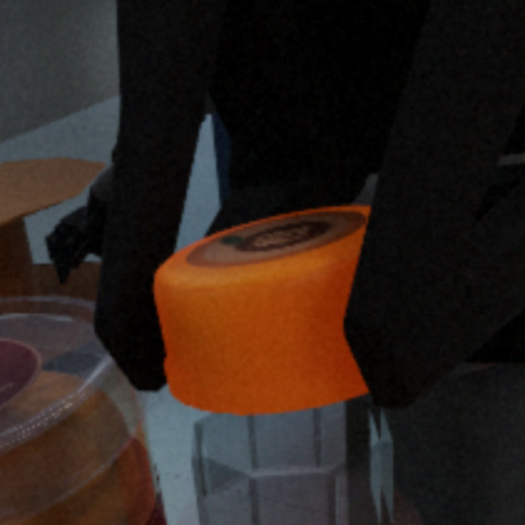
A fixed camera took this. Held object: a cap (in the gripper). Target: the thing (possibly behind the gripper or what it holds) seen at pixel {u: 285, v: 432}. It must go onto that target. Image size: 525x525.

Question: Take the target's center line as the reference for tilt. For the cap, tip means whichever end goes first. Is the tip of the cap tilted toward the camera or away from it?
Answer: toward
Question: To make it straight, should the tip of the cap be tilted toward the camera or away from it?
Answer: The tip should be tilted 3° away from the camera.
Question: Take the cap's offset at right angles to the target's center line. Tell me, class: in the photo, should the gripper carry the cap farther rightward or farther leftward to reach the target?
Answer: It should carry it farther leftward.
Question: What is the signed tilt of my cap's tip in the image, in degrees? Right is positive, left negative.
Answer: 4°
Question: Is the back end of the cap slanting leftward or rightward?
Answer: It slants leftward.
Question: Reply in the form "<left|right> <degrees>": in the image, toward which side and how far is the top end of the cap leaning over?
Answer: left 4
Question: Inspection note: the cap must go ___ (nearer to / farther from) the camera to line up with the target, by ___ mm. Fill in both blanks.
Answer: Nearer to, 2 mm
